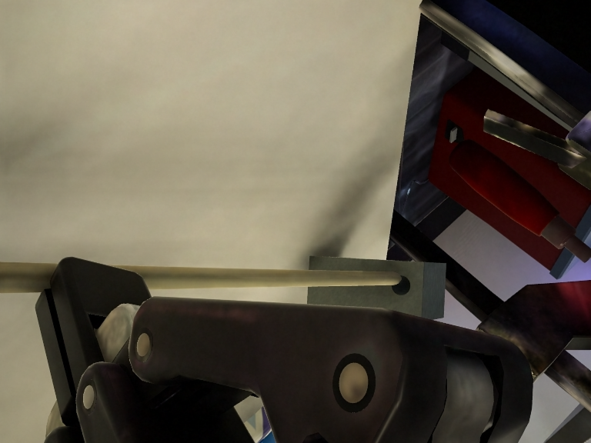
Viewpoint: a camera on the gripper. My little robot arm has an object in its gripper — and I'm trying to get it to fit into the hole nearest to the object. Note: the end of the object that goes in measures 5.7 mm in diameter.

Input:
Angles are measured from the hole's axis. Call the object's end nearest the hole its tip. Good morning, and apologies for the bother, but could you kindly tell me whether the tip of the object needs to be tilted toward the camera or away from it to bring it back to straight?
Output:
Away

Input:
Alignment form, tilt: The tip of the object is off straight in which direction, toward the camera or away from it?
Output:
The tip is off straight by 7.7° toward the camera.

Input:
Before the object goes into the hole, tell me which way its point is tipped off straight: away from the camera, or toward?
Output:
Toward

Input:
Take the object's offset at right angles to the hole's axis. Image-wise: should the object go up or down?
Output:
Down

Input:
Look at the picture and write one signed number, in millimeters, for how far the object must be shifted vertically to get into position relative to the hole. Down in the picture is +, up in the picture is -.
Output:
+3 mm
